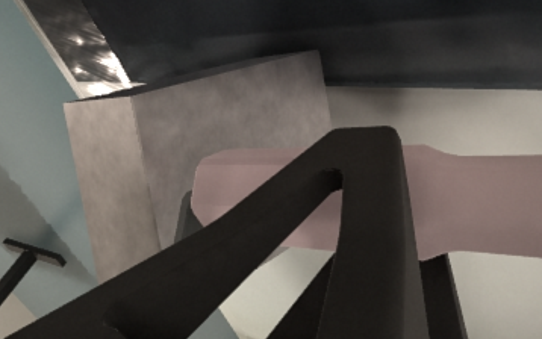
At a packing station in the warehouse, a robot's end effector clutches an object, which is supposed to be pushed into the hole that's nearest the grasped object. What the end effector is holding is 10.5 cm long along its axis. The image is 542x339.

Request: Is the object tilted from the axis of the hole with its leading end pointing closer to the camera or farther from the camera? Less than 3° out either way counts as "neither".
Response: neither

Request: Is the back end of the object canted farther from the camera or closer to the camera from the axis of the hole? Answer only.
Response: farther

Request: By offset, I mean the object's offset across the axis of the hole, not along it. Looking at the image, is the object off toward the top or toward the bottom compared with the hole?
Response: It's off toward the top of the image.

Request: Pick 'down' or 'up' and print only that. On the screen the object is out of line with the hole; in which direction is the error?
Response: up

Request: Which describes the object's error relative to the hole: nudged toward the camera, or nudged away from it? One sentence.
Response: It's nudged toward the camera.

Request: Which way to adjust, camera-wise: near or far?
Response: Far.

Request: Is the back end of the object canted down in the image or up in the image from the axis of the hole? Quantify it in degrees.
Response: up, 1°

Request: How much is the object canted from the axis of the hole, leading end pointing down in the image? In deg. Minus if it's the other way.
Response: 1

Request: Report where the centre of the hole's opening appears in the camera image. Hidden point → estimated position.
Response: (211, 232)

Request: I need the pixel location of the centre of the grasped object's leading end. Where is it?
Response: (217, 193)

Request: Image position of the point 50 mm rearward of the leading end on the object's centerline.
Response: (406, 200)

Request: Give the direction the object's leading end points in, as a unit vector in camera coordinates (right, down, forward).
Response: [-0.74, 0.10, 0.66]

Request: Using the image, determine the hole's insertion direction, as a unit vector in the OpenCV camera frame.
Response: [-0.72, 0.08, 0.69]

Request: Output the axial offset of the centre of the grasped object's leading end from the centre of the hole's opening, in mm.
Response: 22 mm

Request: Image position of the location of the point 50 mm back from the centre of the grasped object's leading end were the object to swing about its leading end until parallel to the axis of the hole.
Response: (403, 204)

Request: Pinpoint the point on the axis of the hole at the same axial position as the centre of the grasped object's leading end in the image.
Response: (268, 239)
